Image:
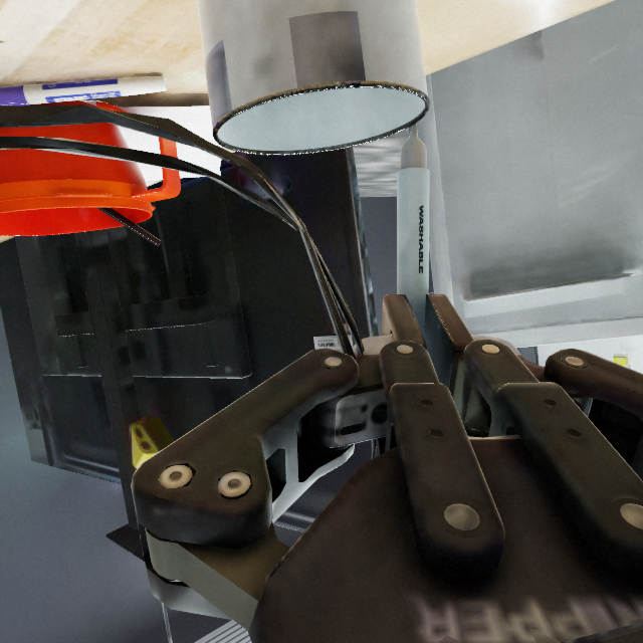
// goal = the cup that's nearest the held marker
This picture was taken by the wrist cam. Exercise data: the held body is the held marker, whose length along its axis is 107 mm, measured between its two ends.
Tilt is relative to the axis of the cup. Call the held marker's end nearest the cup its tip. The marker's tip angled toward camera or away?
away
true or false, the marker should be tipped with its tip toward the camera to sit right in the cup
true
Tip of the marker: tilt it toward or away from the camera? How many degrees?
Toward, 4.5°
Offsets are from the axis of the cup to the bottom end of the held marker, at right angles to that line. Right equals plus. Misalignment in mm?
30.6 mm
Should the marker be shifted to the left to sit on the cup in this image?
Yes
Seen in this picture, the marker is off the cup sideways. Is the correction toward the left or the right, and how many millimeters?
Toward the left, 30.6 mm
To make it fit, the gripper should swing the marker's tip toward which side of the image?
Left
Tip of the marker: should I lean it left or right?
Left.
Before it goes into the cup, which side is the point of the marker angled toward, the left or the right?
It's angled toward the right.
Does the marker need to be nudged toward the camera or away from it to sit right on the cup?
Away from it
